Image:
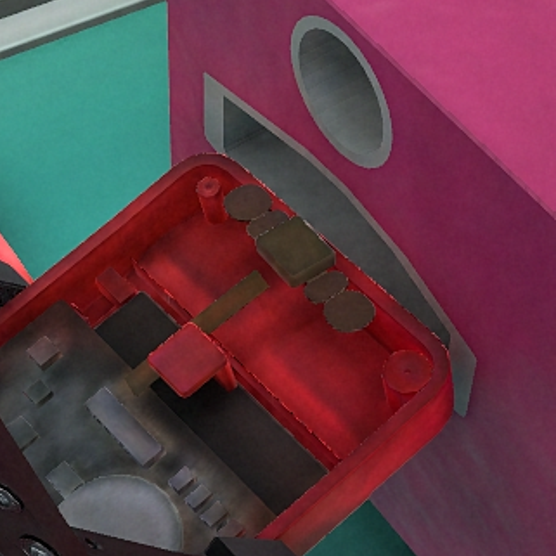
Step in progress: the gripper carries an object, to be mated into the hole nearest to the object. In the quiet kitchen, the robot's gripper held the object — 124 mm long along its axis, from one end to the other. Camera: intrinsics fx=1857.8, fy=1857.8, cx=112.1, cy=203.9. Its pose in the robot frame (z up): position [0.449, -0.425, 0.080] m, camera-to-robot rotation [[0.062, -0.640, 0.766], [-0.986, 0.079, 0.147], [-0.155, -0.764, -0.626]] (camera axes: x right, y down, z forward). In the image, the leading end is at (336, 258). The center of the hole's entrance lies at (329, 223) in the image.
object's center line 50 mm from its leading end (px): (102, 455)
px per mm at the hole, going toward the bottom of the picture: 5.9
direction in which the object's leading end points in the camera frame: [0.76, -0.62, 0.21]
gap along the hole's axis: 6.3 mm
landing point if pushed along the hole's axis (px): (367, 241)
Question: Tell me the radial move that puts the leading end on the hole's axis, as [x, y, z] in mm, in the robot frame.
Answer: [8.7, 6.1, -3.1]
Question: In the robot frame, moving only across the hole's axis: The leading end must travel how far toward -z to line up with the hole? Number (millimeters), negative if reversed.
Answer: 3.1
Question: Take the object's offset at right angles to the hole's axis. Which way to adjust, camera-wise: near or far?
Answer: Far.
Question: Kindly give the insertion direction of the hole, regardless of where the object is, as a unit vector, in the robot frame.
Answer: [0.57, -0.82, 0.00]
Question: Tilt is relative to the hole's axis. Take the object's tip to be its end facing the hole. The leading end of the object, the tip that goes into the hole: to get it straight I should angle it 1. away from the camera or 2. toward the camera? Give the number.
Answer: 1
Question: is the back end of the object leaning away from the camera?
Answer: yes
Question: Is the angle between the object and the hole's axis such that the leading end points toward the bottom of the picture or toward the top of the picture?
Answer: up
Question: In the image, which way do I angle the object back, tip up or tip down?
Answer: Tip down
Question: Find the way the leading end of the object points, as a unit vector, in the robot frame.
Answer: [0.60, -0.77, 0.22]
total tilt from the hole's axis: 13°
